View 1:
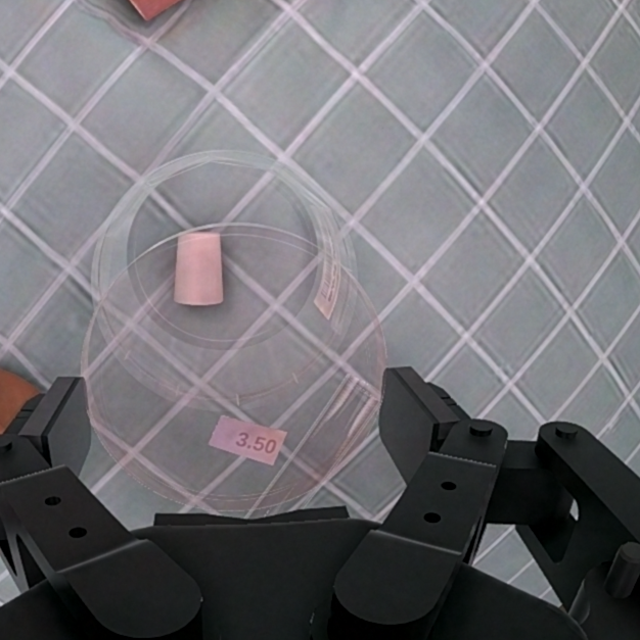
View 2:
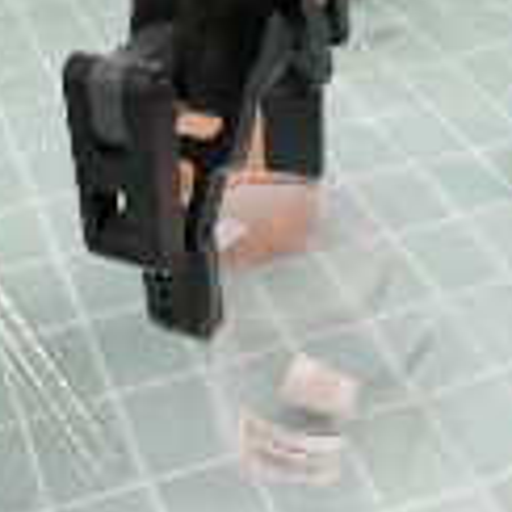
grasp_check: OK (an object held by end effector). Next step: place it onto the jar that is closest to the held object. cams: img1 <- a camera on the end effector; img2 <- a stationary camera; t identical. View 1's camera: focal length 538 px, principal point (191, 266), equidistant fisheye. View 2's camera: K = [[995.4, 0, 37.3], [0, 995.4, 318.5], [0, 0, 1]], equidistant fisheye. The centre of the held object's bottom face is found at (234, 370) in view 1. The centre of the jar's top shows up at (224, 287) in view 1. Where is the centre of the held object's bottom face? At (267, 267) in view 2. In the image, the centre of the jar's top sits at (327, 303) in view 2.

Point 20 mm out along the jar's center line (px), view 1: (226, 303)
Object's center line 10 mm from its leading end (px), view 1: (235, 383)
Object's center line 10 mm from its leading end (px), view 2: (267, 244)
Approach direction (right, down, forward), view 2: [0.16, 0.72, 0.68]
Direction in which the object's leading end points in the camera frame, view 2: [0.16, 0.71, 0.68]
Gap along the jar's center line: 10.4 mm
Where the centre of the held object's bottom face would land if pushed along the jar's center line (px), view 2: (267, 289)
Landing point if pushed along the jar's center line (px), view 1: (232, 358)
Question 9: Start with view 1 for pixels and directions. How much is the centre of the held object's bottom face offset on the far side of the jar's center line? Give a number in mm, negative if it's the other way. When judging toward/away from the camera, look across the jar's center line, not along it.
21.9
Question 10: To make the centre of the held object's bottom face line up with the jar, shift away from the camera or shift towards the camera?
Towards
